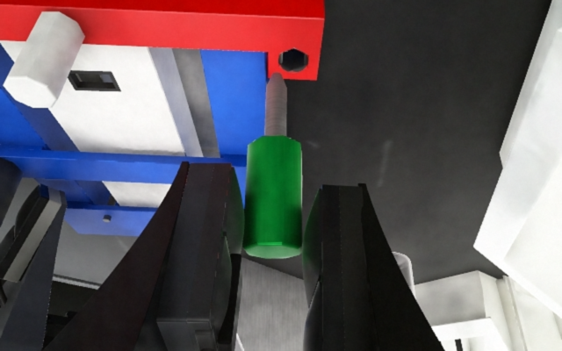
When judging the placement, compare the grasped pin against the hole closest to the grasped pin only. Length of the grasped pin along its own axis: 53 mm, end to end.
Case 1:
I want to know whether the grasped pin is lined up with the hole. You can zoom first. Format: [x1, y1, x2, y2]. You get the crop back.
[180, 0, 370, 190]
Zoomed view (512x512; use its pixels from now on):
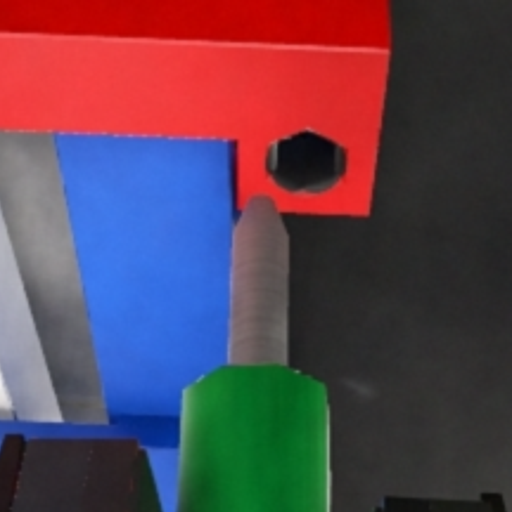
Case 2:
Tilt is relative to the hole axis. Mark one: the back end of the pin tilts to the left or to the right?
right
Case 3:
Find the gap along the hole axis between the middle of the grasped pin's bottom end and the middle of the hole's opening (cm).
0.89 cm
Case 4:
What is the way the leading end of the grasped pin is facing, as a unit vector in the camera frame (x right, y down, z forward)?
[0.01, -0.91, 0.41]
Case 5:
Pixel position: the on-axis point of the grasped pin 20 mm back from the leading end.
(257, 359)
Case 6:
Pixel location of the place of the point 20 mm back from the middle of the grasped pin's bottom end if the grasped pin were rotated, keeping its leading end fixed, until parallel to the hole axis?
(251, 345)
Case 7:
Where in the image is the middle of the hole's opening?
(305, 164)
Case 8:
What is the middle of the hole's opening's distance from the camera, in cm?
13.2 cm
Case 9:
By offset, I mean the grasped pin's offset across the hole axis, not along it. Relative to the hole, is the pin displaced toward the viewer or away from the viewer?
Toward the viewer
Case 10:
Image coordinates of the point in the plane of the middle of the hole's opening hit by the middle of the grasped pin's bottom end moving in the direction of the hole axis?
(264, 143)
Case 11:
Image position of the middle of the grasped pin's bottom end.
(261, 200)
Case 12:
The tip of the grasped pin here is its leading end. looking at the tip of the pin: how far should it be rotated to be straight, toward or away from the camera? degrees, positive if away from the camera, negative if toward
+7.3°
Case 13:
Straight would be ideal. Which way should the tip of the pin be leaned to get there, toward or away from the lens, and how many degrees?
Away from the lens, 7.3°
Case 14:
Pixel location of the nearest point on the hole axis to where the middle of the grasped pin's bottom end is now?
(303, 221)
